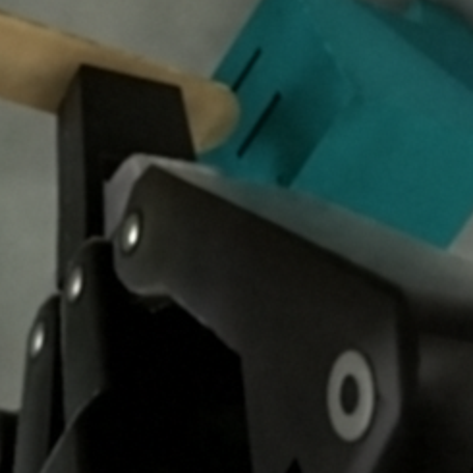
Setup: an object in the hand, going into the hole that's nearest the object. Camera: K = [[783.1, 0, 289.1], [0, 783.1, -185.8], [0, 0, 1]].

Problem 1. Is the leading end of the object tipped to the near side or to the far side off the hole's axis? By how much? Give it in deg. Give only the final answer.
far side, 1 degree

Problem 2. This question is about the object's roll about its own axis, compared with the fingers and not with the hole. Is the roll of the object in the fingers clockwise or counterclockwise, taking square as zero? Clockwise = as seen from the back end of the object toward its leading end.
counterclockwise
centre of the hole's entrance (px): (258, 125)
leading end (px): (232, 128)
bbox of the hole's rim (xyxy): [236, 89, 281, 161]
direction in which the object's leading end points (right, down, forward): [0.78, 0.43, 0.45]
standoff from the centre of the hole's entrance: 6 mm
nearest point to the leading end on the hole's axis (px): (236, 118)
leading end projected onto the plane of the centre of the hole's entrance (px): (255, 134)
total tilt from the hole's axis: 1 degree
